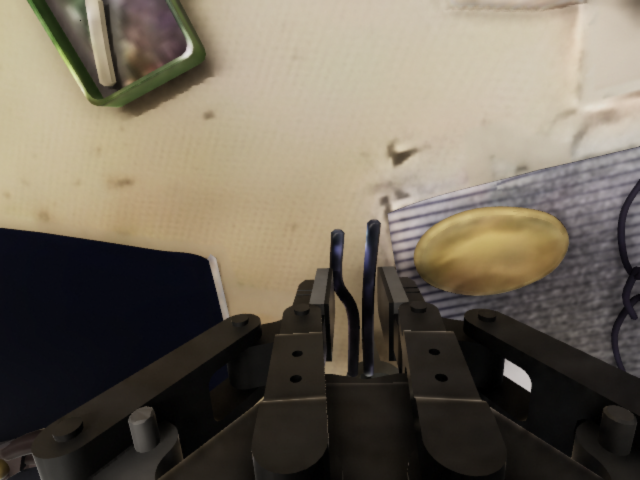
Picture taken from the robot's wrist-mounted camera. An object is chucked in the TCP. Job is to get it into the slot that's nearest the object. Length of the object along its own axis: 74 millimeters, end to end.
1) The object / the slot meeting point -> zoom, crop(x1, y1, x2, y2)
crop(290, 270, 420, 400)
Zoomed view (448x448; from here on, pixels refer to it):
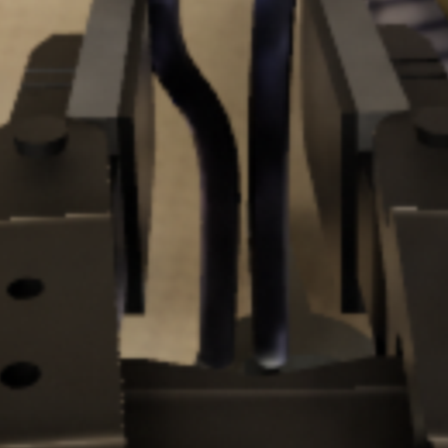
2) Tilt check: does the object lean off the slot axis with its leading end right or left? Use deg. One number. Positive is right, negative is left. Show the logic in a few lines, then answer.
Leading end at x=243, y=365
30 mm back along its center line: x=248, y=164
If it were straight, that would be at x=241, y=166
The difference has a component of 6.9 px right
At about 7.92 px/mm, that's 6.9 / 7.92 = 0.9 mm
Its back end leans asin(0.9 / 30) = 2° that way, so its leading end points left
Answer: -2
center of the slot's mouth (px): x=292, y=370
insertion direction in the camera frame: [0.04, 0.95, 0.30]
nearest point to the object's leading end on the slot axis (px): x=292, y=360
